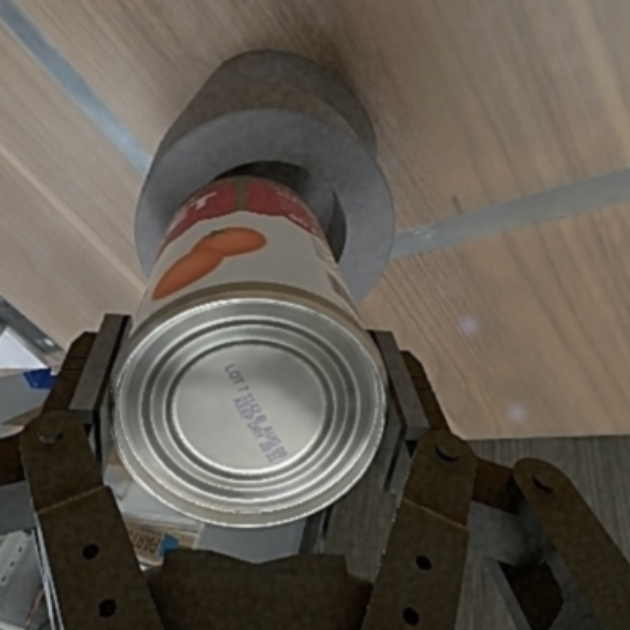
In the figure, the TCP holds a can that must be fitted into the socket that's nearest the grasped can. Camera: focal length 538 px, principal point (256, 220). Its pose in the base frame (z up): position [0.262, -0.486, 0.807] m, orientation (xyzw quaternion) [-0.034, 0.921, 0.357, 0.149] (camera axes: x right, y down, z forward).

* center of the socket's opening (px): (266, 238)
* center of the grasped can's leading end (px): (244, 254)
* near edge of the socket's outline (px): (259, 160)
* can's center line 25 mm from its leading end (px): (245, 280)
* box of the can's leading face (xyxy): [163, 175, 324, 325]
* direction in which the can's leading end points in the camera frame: [-0.03, -0.33, 0.94]
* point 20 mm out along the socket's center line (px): (269, 262)
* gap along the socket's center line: 5 mm
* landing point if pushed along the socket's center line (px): (244, 248)
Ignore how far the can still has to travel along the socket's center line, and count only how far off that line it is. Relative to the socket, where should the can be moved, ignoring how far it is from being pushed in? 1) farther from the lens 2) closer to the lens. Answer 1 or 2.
2
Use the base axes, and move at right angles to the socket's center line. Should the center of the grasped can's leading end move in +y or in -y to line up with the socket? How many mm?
4 mm -y
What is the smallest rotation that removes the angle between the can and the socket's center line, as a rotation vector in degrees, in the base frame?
[-6, 0, -2]
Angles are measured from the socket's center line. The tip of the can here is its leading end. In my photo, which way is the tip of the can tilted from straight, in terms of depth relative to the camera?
Away from the camera
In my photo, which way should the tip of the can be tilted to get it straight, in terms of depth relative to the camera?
Toward the camera
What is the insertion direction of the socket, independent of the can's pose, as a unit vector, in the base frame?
[0.35, 0.28, -0.90]
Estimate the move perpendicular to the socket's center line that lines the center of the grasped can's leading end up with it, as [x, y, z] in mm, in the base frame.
[-8.5, -3.8, -4.5]
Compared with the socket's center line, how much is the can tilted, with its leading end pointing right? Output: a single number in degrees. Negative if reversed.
0
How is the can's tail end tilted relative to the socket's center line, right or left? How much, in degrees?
0 deg
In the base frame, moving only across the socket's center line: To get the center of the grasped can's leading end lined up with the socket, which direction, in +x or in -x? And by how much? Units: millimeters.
9 mm -x
